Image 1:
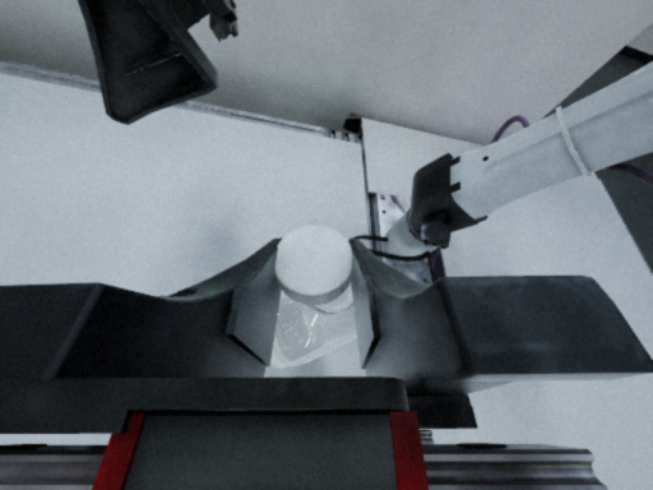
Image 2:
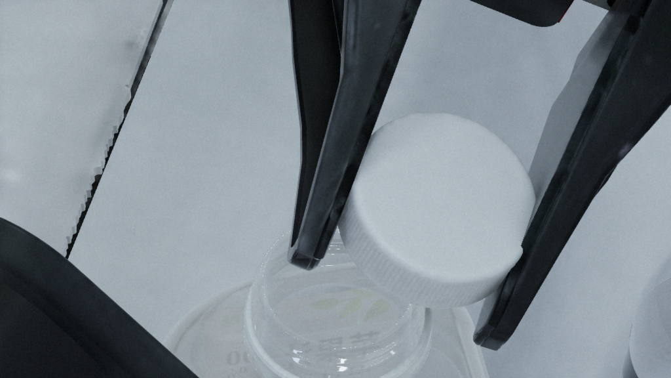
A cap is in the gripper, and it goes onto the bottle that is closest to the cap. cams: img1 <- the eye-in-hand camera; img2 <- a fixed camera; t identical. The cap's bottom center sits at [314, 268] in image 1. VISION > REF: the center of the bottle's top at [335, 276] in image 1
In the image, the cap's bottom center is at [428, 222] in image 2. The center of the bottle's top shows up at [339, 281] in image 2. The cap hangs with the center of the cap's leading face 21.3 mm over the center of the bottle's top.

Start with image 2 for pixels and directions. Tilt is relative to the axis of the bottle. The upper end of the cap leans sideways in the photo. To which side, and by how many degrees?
Right, 14.0°
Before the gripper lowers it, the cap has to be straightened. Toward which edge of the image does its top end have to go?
Left
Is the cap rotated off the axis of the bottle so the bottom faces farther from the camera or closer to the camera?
Farther
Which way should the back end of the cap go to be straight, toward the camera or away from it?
Away from the camera, by 8.5°.
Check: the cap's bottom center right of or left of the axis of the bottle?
Right
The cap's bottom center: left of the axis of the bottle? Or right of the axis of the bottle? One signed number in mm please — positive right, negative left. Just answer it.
17.9
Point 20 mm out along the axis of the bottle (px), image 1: [345, 265]
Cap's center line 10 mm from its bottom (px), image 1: [313, 259]
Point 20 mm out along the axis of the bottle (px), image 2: [341, 223]
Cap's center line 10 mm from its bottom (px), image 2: [443, 199]
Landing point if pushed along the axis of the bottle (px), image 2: [423, 283]
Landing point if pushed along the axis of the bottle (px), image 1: [306, 281]
